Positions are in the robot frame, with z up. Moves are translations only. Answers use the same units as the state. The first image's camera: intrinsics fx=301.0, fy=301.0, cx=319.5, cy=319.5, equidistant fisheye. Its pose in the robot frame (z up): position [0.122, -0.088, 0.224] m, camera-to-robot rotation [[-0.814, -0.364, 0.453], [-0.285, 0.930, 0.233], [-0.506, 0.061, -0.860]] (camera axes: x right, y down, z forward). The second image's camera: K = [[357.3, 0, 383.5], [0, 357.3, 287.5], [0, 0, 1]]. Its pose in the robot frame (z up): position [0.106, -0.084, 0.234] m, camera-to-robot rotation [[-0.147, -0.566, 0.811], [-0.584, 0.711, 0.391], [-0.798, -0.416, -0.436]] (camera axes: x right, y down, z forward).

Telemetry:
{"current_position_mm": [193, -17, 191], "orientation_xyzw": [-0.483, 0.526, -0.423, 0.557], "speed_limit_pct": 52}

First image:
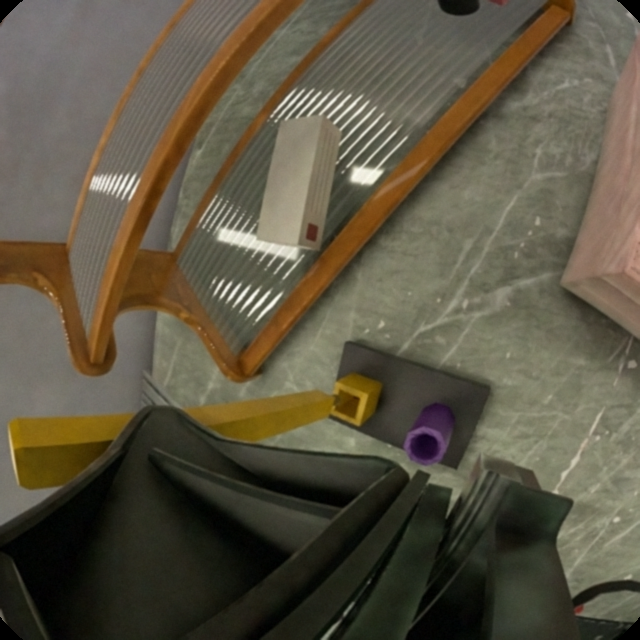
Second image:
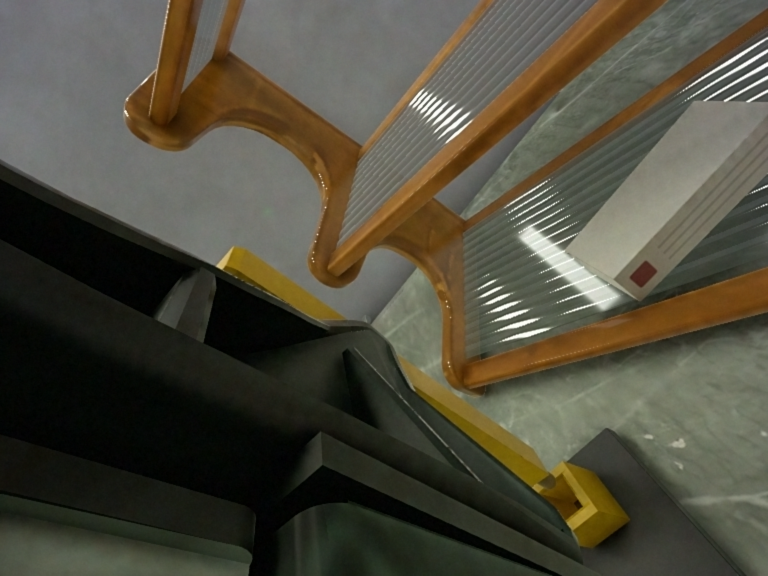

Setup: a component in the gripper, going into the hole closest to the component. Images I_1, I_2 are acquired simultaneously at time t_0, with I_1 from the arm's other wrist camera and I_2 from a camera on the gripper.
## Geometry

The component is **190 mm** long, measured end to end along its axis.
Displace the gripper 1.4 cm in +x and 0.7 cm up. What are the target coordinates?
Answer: [207, -17, 198]
